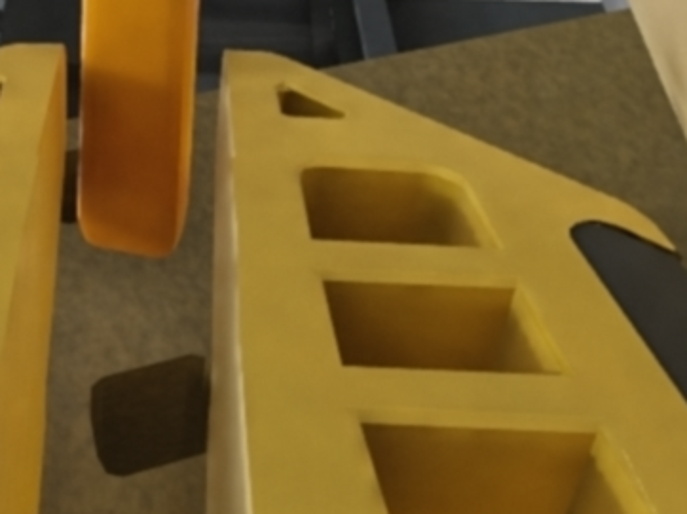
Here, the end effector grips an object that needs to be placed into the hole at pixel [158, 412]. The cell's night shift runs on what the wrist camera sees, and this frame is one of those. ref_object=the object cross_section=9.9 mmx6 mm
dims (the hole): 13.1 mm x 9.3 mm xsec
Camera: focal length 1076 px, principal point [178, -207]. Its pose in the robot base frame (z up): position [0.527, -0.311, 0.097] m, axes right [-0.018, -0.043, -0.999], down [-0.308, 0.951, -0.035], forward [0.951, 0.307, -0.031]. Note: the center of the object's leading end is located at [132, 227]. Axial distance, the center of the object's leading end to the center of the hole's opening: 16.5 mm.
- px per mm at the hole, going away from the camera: 10.9
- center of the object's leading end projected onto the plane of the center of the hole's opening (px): [129, 315]
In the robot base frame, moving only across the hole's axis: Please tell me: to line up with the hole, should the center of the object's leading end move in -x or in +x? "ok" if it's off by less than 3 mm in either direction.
-x
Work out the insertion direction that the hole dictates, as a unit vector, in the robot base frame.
[0.33, 0.94, 0.00]
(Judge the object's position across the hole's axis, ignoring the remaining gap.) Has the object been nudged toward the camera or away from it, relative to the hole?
Away from it
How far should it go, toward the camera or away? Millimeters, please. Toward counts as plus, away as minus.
+9.4 mm
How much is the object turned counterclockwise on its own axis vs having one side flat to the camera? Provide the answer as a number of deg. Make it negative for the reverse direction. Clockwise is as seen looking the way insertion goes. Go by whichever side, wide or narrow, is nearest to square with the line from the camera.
-9.2
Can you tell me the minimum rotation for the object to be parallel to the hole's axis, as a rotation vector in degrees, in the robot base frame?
[0, 0, 0]
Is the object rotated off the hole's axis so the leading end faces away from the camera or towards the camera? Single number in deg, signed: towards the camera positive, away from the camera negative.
+0.5
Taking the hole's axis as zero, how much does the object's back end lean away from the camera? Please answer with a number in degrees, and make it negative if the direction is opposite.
+0.5
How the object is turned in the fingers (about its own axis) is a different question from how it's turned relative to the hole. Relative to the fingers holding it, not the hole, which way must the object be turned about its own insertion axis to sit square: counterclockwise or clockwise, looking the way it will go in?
Counterclockwise
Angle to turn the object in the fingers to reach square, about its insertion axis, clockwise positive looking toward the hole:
-8.1°
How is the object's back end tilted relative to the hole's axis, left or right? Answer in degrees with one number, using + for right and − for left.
-0.1
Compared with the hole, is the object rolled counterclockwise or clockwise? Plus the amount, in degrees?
clockwise, 24.6°
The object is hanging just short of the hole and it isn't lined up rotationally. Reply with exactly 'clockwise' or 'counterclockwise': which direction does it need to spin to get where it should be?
counterclockwise
